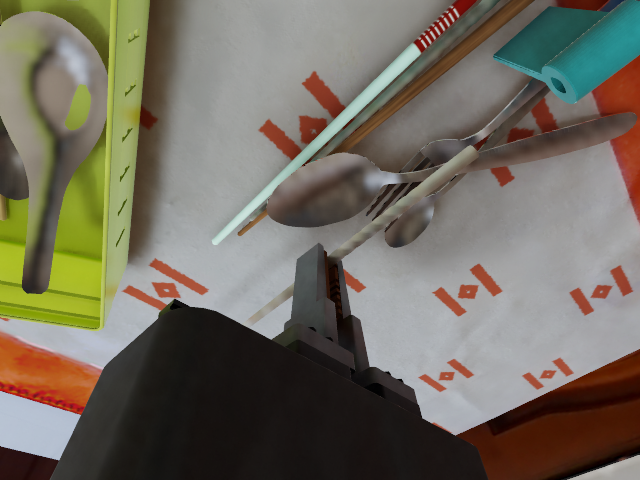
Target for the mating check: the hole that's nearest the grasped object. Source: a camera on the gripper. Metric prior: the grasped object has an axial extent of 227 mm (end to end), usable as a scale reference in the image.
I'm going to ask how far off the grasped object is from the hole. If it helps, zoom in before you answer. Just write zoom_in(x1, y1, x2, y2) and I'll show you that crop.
zoom_in(380, 0, 620, 240)
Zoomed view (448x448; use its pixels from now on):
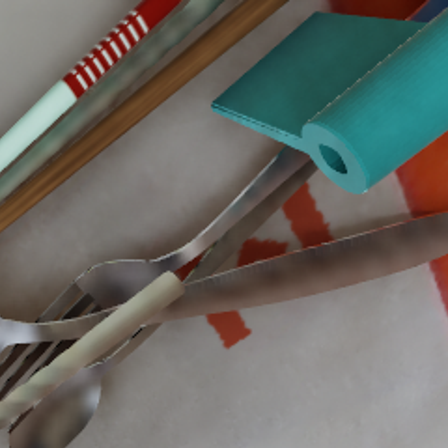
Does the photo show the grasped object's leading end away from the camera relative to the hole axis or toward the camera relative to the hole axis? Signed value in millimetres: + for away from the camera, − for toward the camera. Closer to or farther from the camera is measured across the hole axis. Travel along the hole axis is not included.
-5
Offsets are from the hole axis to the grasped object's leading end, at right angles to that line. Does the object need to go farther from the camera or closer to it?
Farther from the camera, by 5 mm.
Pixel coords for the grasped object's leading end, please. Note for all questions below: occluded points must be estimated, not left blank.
(178, 279)
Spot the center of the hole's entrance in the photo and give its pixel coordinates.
(332, 159)
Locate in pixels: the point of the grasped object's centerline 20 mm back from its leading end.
(100, 339)
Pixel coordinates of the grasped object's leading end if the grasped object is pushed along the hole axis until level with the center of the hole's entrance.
(340, 153)
